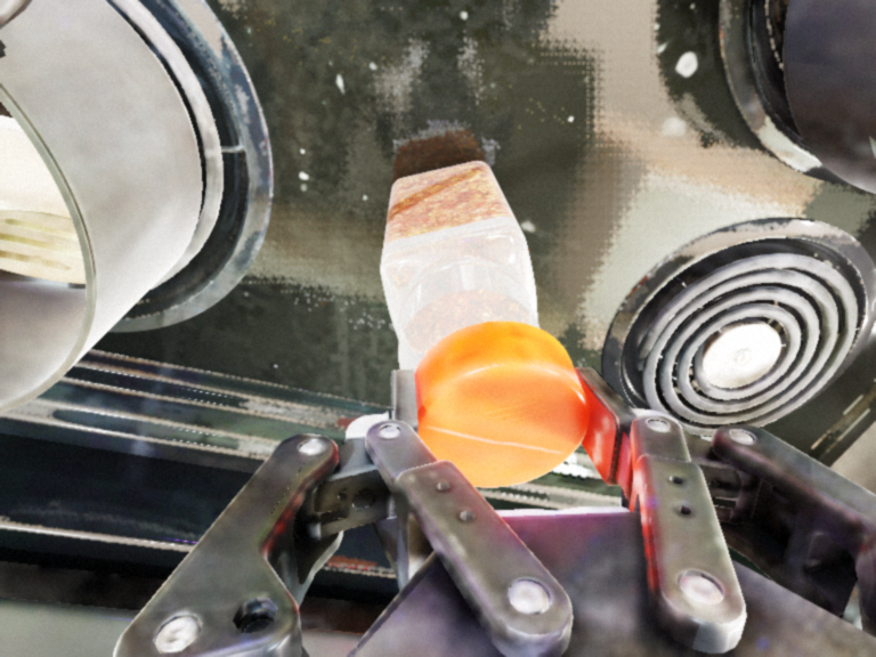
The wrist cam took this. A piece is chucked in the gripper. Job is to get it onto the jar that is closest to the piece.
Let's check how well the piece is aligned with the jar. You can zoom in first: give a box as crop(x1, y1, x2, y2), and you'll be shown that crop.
crop(340, 160, 670, 490)
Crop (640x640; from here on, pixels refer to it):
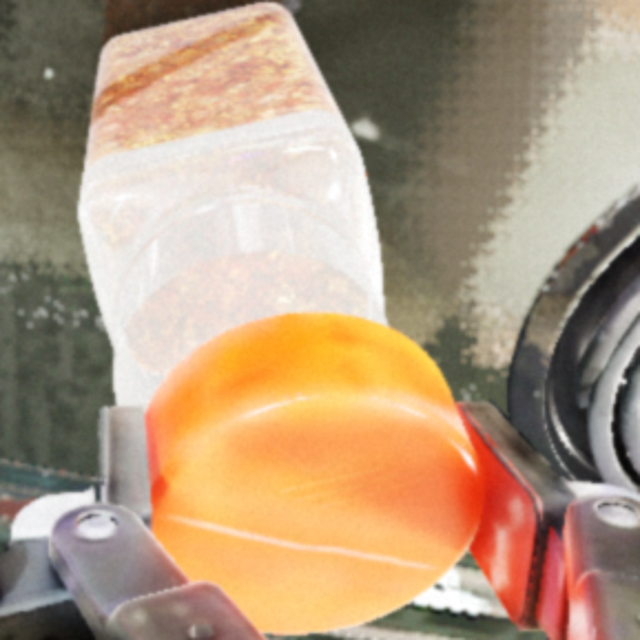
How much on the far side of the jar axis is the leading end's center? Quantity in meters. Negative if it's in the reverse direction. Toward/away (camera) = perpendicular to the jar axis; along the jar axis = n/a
0.0102
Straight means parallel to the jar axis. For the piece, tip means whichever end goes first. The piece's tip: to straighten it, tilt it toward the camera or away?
Away, by 4°.
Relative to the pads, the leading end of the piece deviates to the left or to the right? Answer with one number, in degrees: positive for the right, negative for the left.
0
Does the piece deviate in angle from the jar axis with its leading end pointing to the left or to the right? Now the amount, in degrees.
Left, 1°
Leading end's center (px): (294, 438)
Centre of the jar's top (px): (254, 377)
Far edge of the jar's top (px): (275, 482)
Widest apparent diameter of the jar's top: 284 px
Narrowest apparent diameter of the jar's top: 231 px
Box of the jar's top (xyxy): [113, 252, 396, 484]
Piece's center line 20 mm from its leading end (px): (314, 521)
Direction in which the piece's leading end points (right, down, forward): [-0.07, -0.58, 0.81]
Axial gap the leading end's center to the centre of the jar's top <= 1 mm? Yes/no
No
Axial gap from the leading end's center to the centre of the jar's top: 0.0061 m
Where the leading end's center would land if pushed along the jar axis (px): (290, 417)
